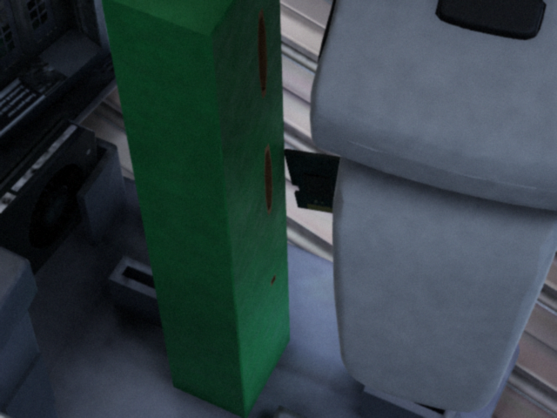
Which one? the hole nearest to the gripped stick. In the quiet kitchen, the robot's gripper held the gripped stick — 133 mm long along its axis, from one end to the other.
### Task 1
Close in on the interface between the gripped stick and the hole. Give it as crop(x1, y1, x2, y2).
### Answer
crop(250, 90, 370, 210)
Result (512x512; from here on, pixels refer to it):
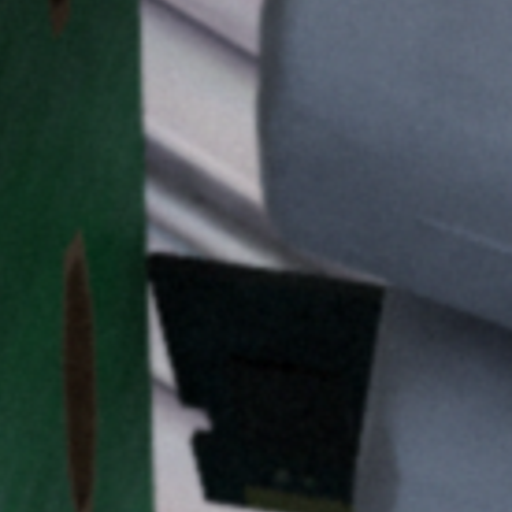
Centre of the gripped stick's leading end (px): [177, 379]
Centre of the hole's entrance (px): [80, 387]
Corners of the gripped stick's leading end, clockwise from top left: [149, 253], [209, 484], [203, 499], [143, 268]
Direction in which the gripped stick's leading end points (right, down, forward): [-0.93, -0.16, 0.32]
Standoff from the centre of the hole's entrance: 3.0 mm
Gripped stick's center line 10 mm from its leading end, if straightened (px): [292, 425]
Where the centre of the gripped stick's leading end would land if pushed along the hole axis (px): [143, 365]
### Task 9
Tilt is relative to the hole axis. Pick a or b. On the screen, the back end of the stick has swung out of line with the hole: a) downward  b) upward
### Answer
b
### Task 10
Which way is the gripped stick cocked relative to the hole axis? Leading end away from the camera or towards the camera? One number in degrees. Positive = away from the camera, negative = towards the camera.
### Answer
4
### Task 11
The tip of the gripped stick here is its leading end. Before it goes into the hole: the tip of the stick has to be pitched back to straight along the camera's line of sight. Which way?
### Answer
Toward the lens
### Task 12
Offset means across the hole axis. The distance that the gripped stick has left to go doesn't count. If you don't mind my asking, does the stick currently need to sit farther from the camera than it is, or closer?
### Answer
closer
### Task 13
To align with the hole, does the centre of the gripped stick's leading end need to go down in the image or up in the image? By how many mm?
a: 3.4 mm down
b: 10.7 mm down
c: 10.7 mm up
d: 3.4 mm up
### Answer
a
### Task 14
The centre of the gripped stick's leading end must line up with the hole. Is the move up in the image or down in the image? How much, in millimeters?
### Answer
Down, 3.4 mm
